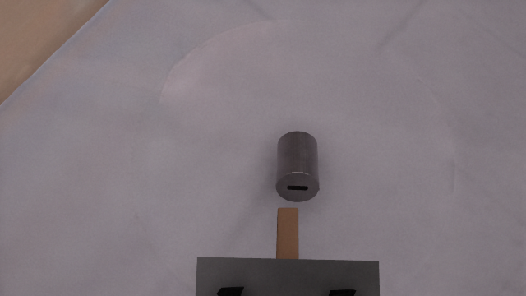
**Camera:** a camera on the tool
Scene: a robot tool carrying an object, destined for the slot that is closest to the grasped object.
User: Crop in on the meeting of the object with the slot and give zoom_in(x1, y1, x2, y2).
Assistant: zoom_in(210, 130, 370, 290)
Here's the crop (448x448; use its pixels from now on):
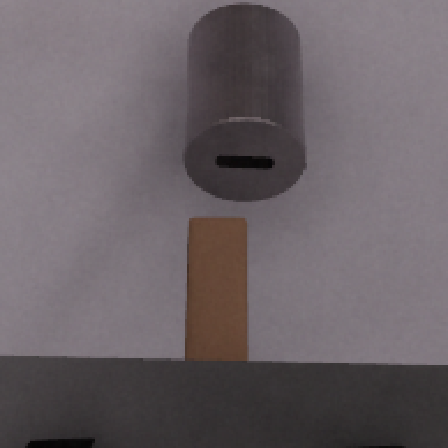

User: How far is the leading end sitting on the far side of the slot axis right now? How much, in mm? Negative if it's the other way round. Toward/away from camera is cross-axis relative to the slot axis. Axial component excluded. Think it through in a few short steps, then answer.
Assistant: Leading end at (218,219), slot at (244,162)
Gap along the axis ≈ 16.4 mm
Pushed straight in, it lands at (219,137)
Its miss has a component of 24.7 px nearer to the camera
Scale that way ≈ 4.41 px/mm
Offset = 24.7 / 4.41 = 5.6 mm
Final answer: -5.6

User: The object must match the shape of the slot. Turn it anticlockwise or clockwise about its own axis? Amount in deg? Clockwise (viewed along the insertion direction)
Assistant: clockwise, 3°
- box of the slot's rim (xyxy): [215, 155, 274, 168]
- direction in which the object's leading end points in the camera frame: [0.04, -0.69, 0.72]
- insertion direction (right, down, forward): [0.04, -0.68, 0.73]
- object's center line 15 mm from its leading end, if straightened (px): (217,302)
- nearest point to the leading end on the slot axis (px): (245,244)
